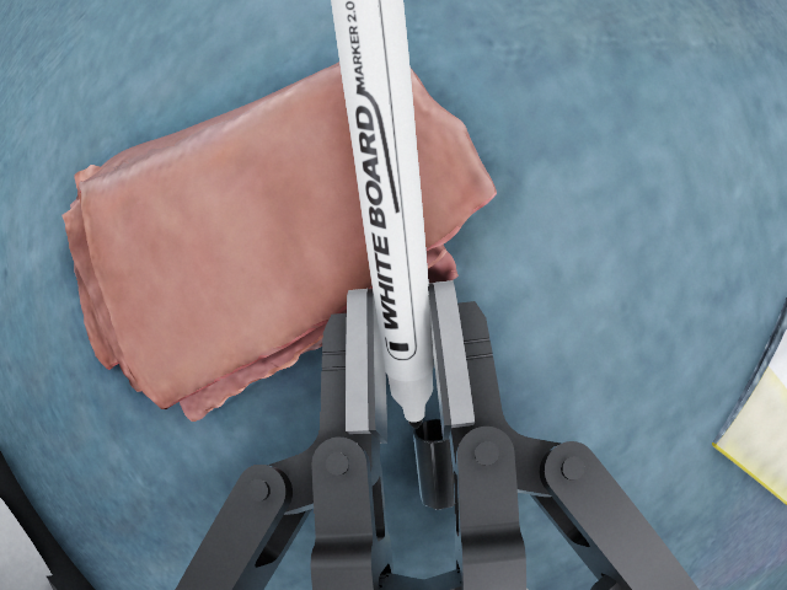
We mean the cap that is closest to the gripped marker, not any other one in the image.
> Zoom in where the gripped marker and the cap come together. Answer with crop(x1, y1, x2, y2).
crop(330, 330, 470, 470)
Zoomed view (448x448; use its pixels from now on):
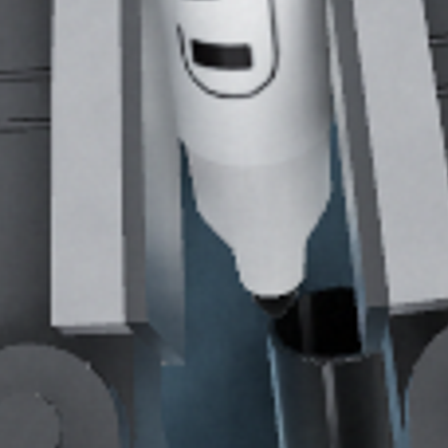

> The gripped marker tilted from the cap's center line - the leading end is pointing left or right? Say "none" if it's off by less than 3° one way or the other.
none

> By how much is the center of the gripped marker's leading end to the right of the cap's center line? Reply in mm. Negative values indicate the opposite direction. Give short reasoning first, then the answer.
Leading end at (276, 313), cap at (336, 320)
Gap along the axis ≈ 3.1 mm
Pushed straight in, it lands at (279, 337)
Its miss has a component of 58.8 px left
Scale that way ≈ 9.58 px/mm
Offset = 58.8 / 9.58 = 6.1 mm
=> -6.1

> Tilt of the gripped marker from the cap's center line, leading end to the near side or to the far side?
far side
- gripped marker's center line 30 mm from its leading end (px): (251, 83)
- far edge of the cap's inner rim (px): (331, 288)
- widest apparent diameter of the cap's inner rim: 124 px
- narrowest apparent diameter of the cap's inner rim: 67 px
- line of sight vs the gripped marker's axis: 43°
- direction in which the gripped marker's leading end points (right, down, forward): [0.11, 0.88, 0.46]
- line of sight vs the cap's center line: 57°
